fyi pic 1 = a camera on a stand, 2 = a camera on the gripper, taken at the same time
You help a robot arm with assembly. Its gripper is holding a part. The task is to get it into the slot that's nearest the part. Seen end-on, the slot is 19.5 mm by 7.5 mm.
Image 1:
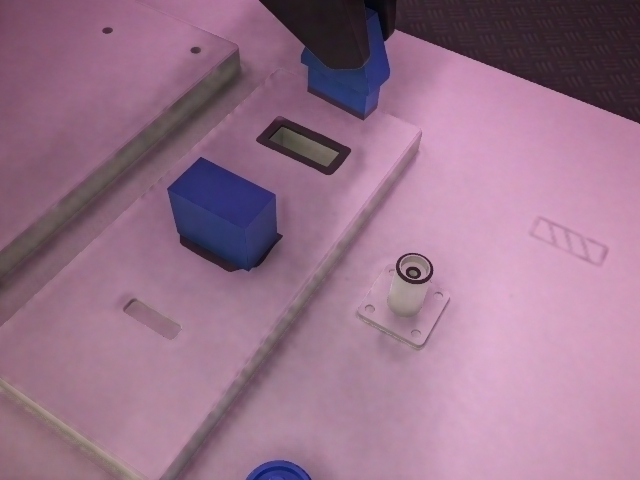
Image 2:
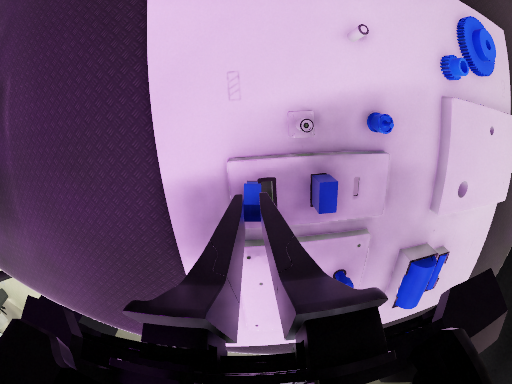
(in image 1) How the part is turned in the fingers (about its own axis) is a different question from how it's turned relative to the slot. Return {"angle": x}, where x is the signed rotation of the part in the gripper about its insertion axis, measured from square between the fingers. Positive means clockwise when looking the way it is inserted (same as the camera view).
{"angle": 5}
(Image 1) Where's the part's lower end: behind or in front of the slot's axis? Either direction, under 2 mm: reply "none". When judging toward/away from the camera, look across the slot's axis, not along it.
Behind
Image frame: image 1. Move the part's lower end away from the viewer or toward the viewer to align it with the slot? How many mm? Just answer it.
Toward, 6.2 mm
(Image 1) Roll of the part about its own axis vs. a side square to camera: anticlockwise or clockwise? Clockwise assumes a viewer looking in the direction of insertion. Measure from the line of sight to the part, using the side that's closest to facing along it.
Clockwise
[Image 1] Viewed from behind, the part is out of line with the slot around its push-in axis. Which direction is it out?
Clockwise
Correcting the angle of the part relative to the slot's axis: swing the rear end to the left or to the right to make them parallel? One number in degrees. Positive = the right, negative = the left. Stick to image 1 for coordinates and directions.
0
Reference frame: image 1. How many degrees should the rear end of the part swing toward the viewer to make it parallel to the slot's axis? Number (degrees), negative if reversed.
0
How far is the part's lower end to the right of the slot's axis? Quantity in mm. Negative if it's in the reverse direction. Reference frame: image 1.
+9.5
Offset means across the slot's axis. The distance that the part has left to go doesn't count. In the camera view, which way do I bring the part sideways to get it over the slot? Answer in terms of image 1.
To the left
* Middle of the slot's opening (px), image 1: x=303, y=144
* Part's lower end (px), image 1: x=341, y=99
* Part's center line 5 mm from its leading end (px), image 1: x=343, y=84
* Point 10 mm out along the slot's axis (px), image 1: x=304, y=117
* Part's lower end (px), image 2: x=252, y=194
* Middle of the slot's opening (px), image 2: x=267, y=195
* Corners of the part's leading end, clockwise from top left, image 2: x=246, y=180, x=257, y=180, x=257, y=208, x=246, y=208
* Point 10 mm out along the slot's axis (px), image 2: x=268, y=200
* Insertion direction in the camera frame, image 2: [-0.02, -0.34, 0.94]
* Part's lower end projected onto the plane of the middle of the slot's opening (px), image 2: x=252, y=188
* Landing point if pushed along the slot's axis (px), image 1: x=338, y=131
